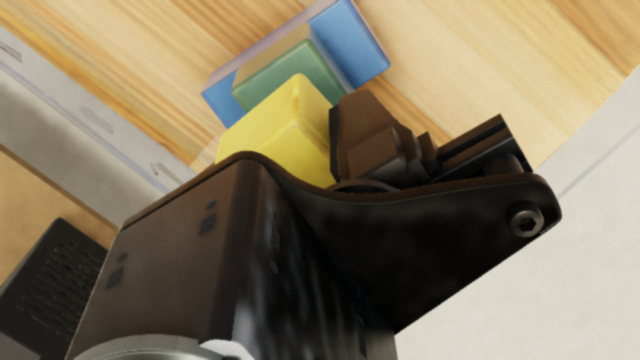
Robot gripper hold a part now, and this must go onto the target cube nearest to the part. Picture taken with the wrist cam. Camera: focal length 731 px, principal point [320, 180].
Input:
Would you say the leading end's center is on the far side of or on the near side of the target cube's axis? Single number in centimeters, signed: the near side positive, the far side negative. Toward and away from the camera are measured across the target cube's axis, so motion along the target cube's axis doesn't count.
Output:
-0.23
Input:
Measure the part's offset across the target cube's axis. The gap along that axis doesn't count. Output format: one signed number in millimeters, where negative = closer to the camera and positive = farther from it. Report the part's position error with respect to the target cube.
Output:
2.3
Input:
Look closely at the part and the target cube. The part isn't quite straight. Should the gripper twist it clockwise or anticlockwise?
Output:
clockwise
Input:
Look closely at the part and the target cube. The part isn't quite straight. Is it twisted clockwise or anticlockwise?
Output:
anticlockwise
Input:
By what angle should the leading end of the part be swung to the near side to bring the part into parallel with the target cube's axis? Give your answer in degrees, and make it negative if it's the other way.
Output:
-8
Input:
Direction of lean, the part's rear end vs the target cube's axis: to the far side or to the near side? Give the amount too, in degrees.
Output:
8 degrees to the far side
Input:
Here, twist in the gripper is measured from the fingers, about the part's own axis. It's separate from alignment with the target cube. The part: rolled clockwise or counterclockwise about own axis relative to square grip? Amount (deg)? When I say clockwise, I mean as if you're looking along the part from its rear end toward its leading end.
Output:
7 degrees counterclockwise
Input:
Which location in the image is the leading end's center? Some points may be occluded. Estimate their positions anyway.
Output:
[296, 142]
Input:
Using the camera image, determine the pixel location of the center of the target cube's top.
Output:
[297, 105]
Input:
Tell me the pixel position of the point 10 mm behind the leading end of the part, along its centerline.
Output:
[295, 159]
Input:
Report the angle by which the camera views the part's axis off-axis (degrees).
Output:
27
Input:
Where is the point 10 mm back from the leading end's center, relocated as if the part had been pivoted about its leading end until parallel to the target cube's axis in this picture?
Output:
[295, 154]
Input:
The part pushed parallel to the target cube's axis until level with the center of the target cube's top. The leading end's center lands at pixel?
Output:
[296, 112]
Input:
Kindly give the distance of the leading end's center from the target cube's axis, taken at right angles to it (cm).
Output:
0.23
